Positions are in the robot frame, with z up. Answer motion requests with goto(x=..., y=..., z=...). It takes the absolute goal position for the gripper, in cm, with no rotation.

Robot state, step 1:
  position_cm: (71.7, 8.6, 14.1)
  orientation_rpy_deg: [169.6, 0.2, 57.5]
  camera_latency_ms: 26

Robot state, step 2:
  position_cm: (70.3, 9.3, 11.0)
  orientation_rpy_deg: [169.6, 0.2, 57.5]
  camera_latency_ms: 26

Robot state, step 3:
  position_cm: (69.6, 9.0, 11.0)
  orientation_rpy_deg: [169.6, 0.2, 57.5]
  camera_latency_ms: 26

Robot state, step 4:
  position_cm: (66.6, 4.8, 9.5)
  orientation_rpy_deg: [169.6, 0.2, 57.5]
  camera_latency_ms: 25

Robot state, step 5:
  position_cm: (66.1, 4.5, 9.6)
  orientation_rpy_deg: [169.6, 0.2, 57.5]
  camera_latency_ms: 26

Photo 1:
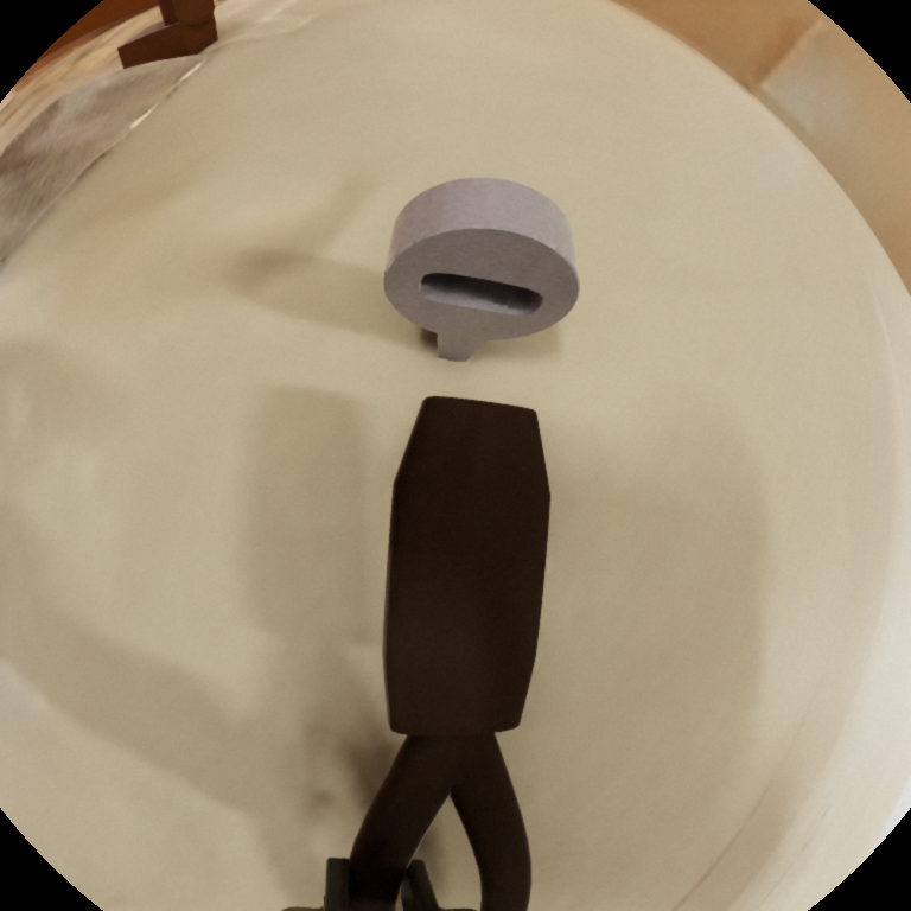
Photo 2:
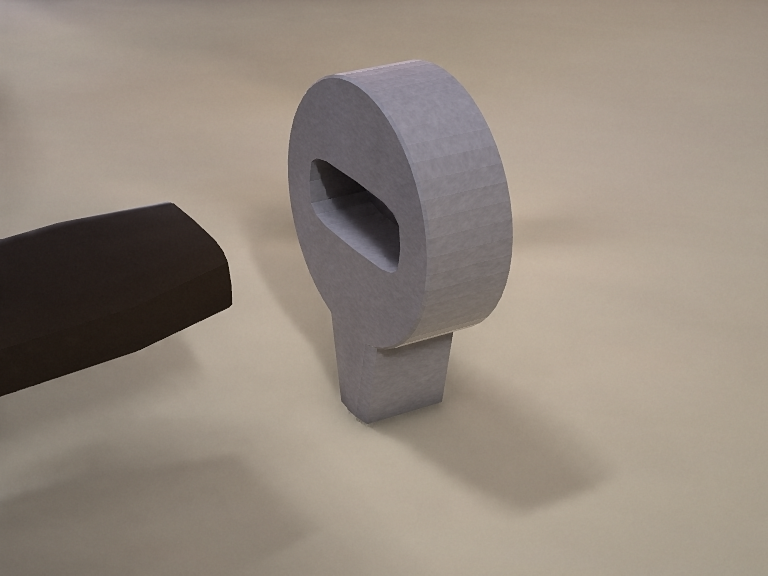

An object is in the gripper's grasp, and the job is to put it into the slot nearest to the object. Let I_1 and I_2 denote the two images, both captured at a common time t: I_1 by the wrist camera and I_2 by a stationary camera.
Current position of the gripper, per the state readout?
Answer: (66.1, 4.5, 9.6)
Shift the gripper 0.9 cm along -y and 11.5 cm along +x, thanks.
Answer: goto(x=77.6, y=3.6, z=9.6)
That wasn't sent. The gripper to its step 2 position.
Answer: goto(x=70.3, y=9.3, z=11.0)
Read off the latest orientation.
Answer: [169.6, 0.2, 57.5]
